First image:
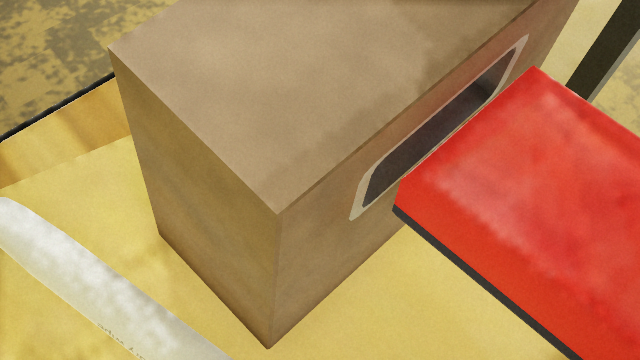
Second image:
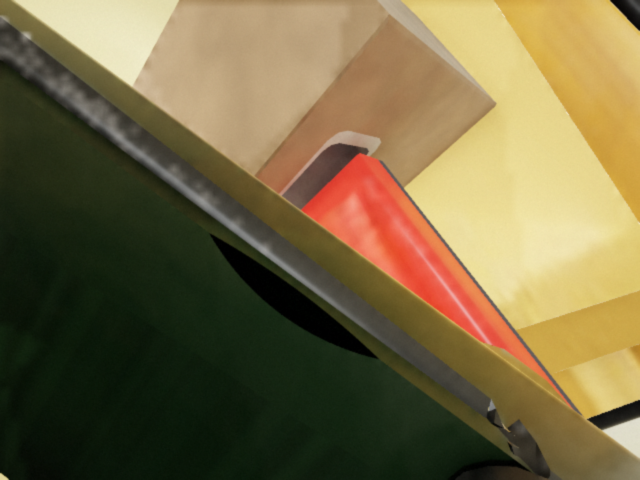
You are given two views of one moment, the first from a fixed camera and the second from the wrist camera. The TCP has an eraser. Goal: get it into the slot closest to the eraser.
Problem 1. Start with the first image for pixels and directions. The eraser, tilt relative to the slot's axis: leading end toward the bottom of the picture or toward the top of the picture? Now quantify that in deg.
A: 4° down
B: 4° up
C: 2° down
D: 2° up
A

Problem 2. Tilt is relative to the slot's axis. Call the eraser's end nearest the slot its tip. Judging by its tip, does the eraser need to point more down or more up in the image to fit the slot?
up

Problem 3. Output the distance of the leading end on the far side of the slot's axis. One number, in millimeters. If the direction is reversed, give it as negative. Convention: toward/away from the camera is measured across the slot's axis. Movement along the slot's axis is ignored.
2.5

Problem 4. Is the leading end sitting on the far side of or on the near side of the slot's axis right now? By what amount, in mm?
Far side, 2.5 mm

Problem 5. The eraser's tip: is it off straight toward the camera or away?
Away, by 3°.

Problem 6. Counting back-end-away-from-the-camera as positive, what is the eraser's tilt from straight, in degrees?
-3 degrees

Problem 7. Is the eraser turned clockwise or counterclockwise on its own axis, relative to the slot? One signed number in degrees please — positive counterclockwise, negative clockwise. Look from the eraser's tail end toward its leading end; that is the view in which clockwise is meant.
-3

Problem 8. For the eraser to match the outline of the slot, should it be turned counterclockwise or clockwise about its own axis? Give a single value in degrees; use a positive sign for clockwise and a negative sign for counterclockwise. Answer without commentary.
-3
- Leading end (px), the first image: [461, 136]
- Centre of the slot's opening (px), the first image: [439, 127]
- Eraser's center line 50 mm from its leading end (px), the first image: [613, 250]
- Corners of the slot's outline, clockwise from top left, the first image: [373, 167], [520, 41], [492, 95], [359, 212]
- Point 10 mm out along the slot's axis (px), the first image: [466, 150]
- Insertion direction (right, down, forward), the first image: [-0.70, -0.66, 0.28]
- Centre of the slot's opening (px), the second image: [296, 205]
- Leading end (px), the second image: [312, 212]
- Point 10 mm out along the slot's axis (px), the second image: [311, 228]
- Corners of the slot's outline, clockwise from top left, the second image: [331, 141], [373, 149], [271, 250], [223, 259]
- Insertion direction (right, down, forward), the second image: [-0.54, -0.80, 0.27]
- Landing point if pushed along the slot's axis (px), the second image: [303, 200]
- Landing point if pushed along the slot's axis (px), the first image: [446, 123]
